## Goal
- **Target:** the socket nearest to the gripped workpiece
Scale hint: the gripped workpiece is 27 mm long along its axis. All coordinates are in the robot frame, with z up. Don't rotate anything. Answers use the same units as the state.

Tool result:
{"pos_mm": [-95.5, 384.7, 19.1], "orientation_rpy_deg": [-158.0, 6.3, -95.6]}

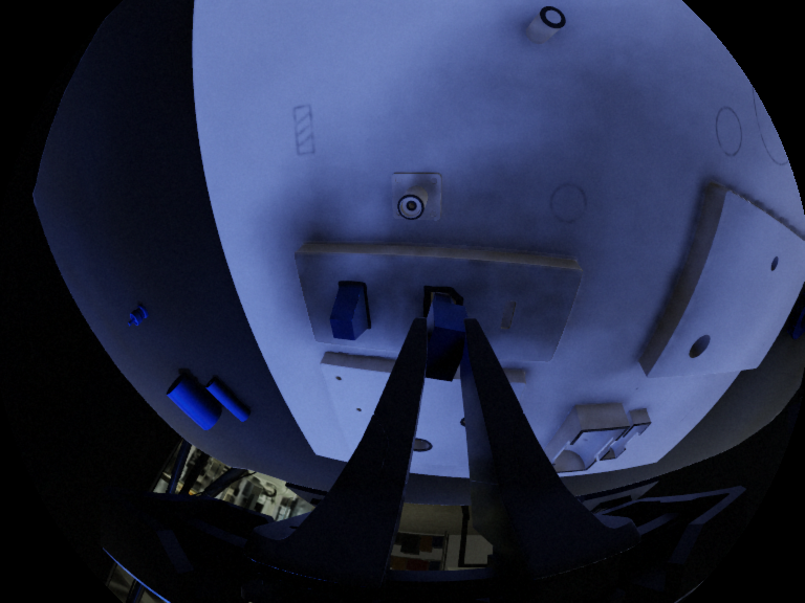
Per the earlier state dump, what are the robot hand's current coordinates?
[-95.5, 384.7, 19.1]

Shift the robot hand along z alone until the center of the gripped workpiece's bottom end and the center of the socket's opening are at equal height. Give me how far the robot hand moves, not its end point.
[0.0, 0.0, -2.7]
